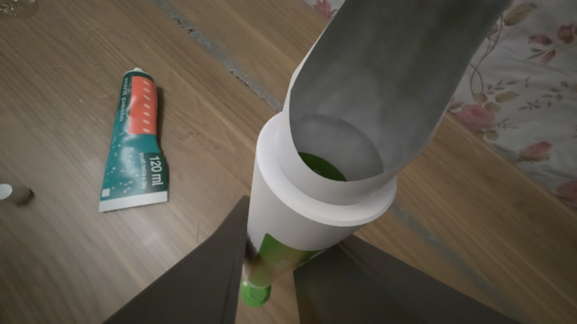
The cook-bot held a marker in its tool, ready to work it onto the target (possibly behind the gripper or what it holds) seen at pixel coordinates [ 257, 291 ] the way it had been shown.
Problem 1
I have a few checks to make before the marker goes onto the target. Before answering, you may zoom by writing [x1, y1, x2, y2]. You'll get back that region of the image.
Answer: [200, 210, 300, 310]
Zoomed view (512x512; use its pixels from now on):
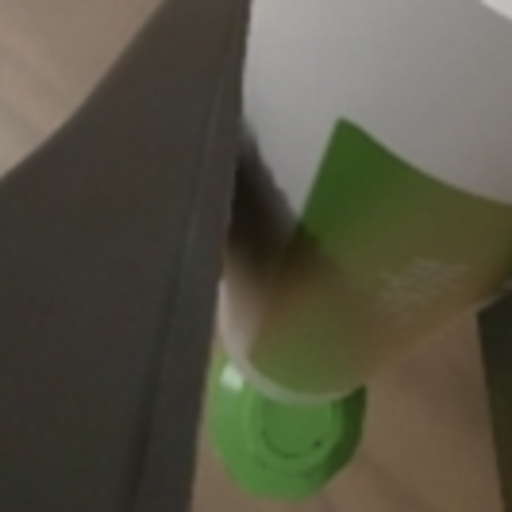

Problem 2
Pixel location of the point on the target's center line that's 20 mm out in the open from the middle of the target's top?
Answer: (314, 450)

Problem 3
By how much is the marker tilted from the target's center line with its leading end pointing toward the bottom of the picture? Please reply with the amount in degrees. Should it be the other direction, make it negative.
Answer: 10.0

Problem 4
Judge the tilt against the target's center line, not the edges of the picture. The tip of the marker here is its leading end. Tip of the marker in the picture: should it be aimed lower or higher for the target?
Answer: higher

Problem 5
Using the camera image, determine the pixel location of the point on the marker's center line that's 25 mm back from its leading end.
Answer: (340, 249)

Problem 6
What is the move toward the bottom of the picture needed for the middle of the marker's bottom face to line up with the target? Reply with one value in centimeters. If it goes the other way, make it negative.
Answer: 1.09

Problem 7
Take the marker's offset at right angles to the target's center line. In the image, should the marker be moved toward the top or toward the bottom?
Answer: Bottom

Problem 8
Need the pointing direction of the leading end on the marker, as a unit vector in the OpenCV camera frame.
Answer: [-0.20, 0.57, 0.80]

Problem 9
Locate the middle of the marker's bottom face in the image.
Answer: (310, 299)

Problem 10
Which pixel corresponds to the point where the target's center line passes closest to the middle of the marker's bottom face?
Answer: (306, 436)

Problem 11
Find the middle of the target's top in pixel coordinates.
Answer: (296, 416)

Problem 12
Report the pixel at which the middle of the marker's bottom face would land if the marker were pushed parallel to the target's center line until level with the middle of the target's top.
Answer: (300, 294)

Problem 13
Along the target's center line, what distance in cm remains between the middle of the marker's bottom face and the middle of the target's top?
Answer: Unclear from nearly end-on: roughly 0.10 to 1.50 cm. A look from the side would help.
